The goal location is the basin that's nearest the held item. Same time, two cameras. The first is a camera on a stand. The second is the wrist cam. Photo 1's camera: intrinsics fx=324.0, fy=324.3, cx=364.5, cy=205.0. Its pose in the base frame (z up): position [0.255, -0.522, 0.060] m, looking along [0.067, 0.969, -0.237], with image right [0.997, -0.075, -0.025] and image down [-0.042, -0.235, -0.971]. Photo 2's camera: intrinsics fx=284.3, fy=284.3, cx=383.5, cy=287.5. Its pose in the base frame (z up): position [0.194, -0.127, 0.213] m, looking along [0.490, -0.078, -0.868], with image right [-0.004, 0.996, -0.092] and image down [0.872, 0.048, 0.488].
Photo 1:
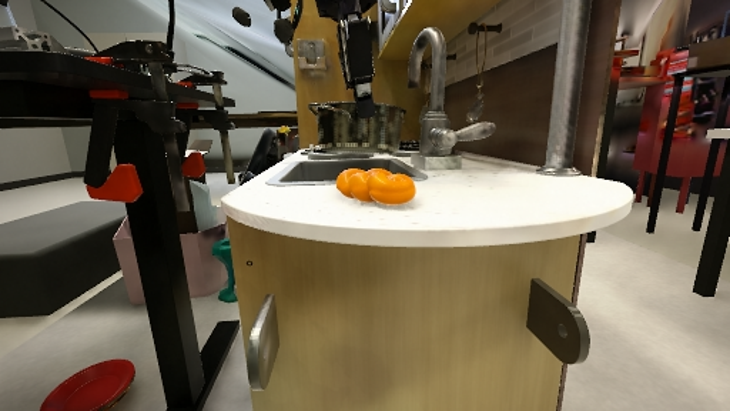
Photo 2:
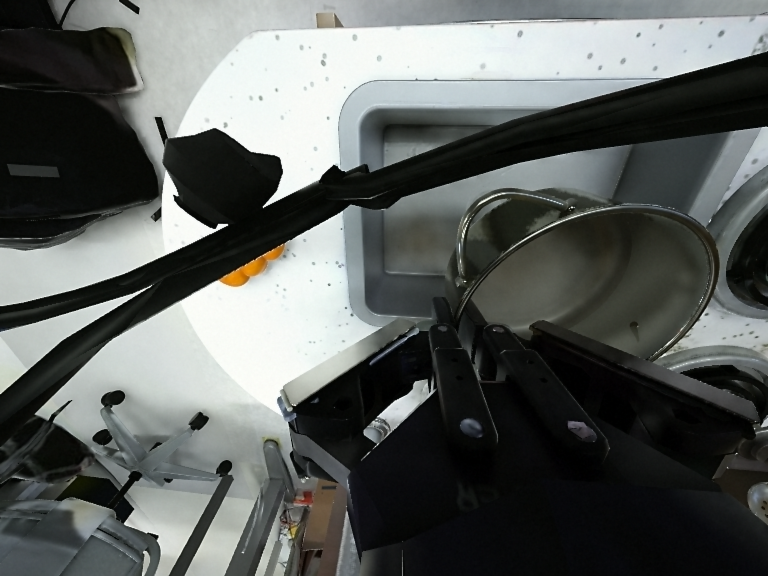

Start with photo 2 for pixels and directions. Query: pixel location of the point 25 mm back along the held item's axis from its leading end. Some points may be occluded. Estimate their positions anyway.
[541, 287]
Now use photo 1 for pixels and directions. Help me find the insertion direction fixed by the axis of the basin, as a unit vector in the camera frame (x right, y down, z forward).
[0.03, 0.97, 0.24]
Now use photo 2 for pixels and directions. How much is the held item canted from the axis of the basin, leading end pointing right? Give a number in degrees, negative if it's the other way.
-6
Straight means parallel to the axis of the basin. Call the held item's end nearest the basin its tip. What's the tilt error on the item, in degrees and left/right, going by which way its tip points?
6° left
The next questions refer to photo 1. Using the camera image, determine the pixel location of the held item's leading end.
[358, 153]
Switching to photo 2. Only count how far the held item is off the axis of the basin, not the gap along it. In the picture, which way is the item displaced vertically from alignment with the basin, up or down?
Down
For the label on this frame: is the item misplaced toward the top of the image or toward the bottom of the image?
Bottom
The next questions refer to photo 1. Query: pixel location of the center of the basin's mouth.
[346, 167]
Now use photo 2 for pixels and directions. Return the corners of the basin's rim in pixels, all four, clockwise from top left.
[357, 107], [748, 106], [629, 329], [364, 315]
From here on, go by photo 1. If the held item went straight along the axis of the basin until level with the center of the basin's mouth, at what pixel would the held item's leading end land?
[359, 166]
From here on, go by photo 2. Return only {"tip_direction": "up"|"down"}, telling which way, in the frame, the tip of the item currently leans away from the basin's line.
{"tip_direction": "up"}
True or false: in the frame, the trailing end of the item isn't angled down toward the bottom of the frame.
False
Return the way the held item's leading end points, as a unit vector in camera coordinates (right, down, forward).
[-0.02, -0.55, 0.83]
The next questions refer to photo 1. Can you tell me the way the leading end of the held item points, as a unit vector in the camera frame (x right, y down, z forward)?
[-0.04, 0.99, 0.12]
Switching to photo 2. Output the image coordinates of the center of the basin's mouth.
[512, 234]
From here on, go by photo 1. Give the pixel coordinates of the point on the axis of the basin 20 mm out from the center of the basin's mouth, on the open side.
[346, 153]
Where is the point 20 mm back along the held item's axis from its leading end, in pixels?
[359, 139]
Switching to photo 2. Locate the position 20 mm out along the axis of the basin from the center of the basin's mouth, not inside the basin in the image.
[521, 244]
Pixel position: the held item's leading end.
[524, 268]
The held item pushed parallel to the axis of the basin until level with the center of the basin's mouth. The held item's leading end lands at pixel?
[516, 257]
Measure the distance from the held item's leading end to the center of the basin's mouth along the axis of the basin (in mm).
19
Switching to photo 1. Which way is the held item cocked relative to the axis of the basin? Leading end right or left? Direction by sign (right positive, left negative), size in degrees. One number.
-4
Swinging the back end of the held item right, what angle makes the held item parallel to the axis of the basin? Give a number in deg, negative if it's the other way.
-4
